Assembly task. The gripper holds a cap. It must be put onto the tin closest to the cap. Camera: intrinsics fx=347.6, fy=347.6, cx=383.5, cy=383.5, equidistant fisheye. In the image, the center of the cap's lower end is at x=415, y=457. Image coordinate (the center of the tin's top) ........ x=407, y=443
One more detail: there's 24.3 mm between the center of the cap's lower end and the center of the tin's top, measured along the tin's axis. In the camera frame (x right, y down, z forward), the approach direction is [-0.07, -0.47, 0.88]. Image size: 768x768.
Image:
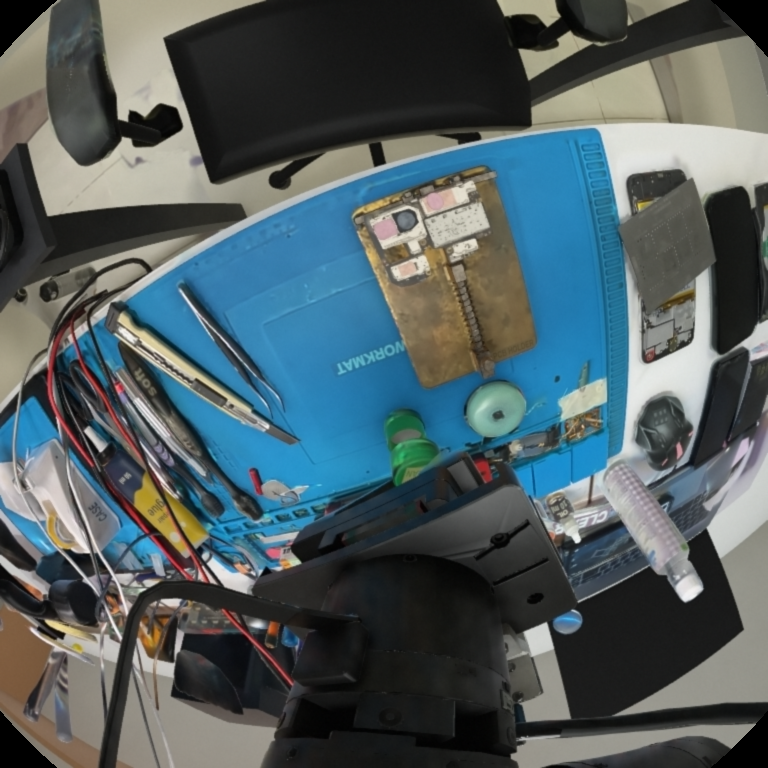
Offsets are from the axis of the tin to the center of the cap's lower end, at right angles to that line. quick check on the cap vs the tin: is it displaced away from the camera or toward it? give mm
toward the camera, 8.5 mm
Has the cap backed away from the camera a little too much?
No
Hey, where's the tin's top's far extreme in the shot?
x=410, y=458
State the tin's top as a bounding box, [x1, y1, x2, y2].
[387, 427, 427, 458]
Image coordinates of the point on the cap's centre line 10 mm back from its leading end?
x=417, y=469
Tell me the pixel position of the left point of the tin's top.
x=387, y=447
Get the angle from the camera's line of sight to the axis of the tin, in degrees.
39°
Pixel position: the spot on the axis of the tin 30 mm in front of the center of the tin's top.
x=414, y=474
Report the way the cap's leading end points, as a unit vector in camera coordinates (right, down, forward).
[-0.09, -0.53, 0.84]
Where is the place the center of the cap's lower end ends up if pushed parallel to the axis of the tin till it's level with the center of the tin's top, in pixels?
x=409, y=432
